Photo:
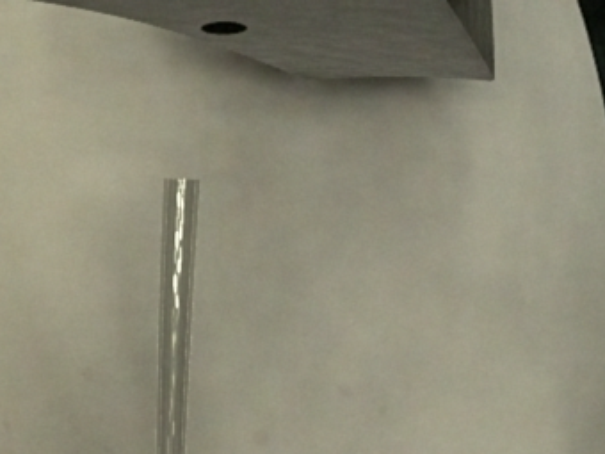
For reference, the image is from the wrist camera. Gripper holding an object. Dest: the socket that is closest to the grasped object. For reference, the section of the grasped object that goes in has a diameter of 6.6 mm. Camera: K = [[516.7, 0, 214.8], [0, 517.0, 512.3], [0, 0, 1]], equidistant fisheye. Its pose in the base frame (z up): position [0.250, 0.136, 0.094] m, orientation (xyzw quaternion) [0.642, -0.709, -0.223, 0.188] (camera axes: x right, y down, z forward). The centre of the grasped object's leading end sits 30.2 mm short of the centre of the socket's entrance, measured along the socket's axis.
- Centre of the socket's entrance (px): (223, 28)
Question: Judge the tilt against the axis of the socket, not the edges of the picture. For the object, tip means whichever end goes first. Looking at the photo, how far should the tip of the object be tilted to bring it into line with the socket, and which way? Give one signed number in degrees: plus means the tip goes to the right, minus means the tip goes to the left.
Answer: -5°
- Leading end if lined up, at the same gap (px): (226, 178)
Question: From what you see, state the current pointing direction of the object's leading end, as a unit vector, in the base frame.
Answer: [0.98, -0.17, 0.05]
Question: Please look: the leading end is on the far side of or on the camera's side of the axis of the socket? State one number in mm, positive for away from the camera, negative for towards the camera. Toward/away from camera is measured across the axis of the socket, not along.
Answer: -1.9
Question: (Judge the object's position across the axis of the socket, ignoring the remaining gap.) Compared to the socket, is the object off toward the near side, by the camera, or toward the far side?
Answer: Toward the near side, 1.9 mm.
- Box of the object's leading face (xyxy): [163, 178, 200, 179]
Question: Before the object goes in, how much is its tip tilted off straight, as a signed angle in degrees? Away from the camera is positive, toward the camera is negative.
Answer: -3°
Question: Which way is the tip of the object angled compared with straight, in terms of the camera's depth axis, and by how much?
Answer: Toward the camera, 3°
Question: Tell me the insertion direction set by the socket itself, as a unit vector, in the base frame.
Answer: [1.00, -0.09, 0.00]
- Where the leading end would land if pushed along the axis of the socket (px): (177, 26)
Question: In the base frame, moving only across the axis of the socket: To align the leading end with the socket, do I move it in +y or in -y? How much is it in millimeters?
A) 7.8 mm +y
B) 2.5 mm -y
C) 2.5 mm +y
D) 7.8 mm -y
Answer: D
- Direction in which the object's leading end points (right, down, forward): [0.07, -0.80, -0.60]
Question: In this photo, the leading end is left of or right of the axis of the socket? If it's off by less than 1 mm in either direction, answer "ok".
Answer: Left
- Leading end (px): (181, 179)
